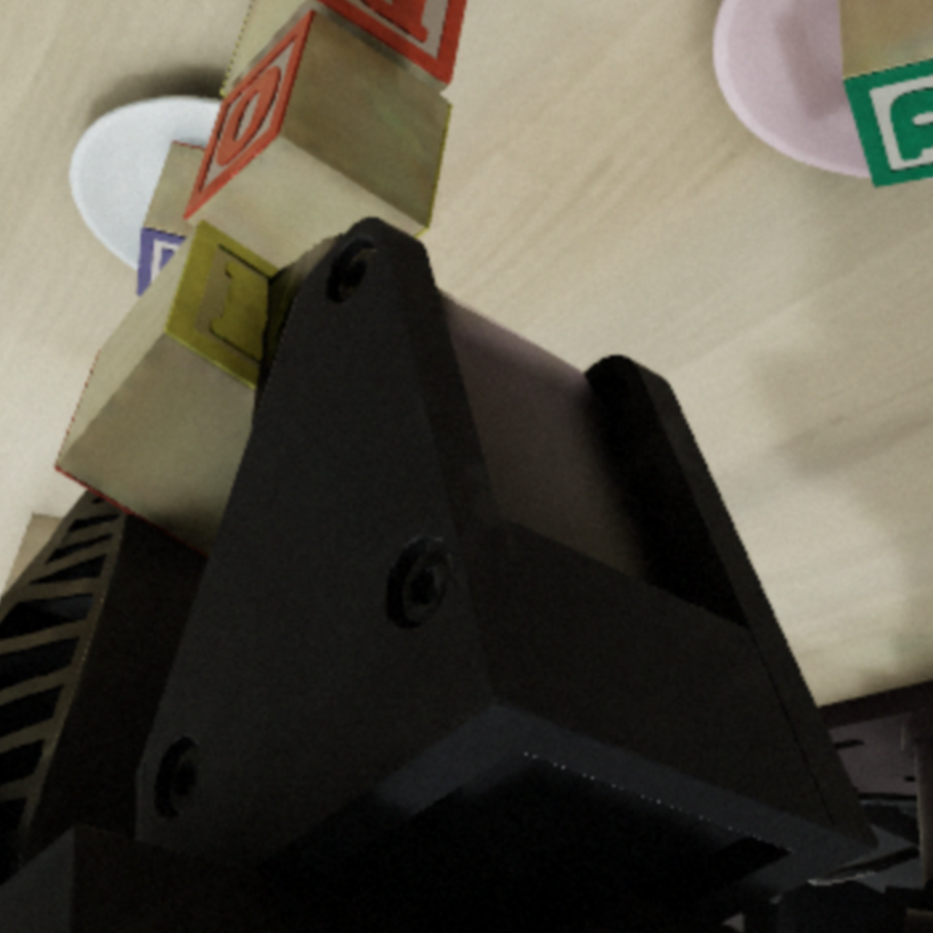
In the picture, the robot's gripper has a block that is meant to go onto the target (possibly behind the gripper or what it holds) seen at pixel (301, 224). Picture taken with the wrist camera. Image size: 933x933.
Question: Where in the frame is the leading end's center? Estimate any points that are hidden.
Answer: x=226, y=336
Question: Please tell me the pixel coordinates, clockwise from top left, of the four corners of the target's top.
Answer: x=180, y=219, x=275, y=131, x=431, y=230, x=324, y=303
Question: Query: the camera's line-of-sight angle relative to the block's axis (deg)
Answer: 35°
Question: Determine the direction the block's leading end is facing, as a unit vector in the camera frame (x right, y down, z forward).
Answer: [0.16, -0.56, 0.81]
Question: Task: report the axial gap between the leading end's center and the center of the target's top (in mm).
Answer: 25 mm
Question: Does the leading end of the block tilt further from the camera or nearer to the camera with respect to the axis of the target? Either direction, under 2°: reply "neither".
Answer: further
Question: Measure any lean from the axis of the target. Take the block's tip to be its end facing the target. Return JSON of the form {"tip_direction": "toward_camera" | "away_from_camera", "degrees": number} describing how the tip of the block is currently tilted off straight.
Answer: {"tip_direction": "away_from_camera", "degrees": 21}
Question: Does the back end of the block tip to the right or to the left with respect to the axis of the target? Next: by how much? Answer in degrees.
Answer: right, 2°
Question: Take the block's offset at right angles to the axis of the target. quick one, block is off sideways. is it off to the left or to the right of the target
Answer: to the left
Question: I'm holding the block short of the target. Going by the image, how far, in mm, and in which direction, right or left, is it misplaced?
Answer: 7 mm, left
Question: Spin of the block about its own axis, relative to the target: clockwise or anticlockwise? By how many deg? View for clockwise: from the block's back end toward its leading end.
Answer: anticlockwise, 2°
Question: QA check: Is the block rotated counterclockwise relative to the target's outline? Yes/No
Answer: Yes
